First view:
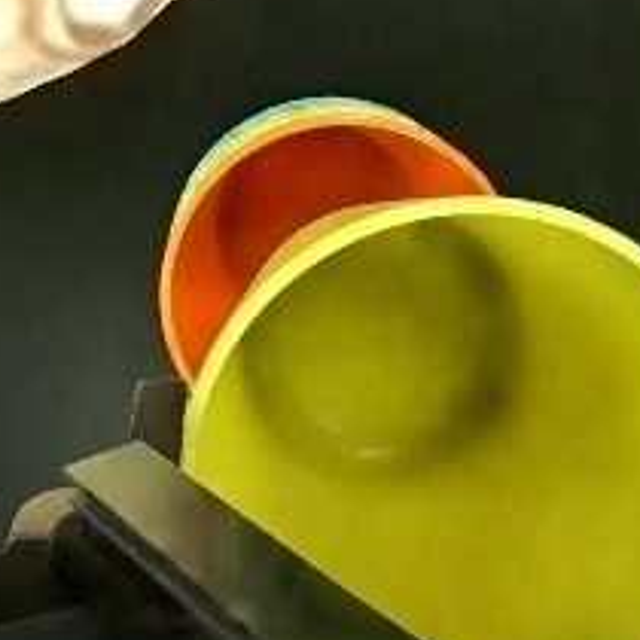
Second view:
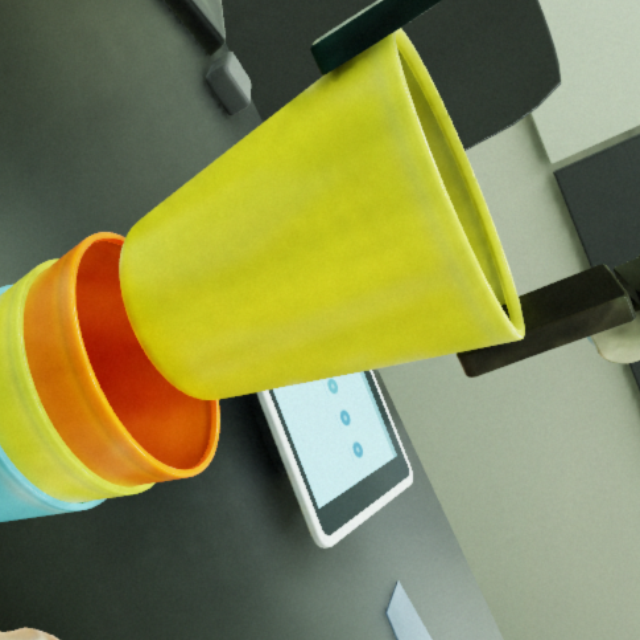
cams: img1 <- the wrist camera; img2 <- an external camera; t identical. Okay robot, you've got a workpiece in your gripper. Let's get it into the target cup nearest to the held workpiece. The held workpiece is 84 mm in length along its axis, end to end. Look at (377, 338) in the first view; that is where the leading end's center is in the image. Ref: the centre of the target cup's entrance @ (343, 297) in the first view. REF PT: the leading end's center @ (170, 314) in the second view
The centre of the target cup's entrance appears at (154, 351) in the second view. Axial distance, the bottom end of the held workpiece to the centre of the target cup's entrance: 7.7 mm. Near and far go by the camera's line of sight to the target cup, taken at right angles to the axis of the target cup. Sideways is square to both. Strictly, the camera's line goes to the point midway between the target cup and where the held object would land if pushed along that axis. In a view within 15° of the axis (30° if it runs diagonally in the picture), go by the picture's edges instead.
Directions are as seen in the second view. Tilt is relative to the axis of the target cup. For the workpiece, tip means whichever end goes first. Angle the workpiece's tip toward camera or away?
toward

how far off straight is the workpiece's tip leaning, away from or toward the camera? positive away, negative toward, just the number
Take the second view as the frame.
+4°

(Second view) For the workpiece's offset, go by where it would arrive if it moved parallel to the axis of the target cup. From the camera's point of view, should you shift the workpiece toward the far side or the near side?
The near side

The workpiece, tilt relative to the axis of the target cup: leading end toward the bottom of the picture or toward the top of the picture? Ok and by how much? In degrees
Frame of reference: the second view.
0°
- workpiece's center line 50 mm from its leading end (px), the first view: (421, 411)
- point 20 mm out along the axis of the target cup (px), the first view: (353, 325)
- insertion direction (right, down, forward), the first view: [-0.01, -0.22, 0.98]
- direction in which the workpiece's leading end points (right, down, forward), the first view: [-0.03, -0.15, 0.99]
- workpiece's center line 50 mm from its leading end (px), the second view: (326, 243)
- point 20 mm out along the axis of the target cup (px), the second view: (212, 325)
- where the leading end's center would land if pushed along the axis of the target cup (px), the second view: (149, 324)
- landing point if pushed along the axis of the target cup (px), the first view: (372, 327)

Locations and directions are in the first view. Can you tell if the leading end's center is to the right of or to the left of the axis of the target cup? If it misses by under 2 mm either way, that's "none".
right

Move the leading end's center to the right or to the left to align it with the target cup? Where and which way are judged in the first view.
left
